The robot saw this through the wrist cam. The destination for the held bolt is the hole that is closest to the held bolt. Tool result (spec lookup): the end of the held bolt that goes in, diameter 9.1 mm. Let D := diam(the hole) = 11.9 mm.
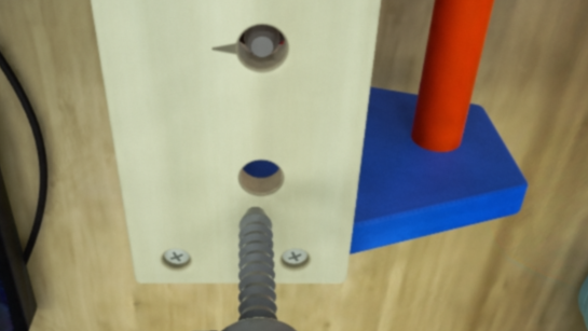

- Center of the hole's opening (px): (261, 178)
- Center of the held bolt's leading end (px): (255, 213)
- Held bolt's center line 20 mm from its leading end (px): (256, 269)
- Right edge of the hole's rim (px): (282, 178)
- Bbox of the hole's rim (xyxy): [239, 161, 282, 195]
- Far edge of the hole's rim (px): (261, 195)
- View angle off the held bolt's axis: 44°
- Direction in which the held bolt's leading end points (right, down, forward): [-0.02, -0.64, 0.77]
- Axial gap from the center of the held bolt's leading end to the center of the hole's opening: 10.2 mm
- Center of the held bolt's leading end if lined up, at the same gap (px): (261, 201)
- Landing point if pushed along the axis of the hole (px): (255, 191)

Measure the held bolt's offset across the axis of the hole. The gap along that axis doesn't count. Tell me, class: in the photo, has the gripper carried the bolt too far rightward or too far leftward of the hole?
It has carried it too far leftward.

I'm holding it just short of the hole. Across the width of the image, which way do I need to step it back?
To the right.

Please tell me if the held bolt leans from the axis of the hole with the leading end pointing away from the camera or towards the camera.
Towards

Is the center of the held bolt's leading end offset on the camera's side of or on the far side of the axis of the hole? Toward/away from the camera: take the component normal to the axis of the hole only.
Far side

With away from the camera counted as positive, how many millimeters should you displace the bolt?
-4.6 mm
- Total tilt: 4°
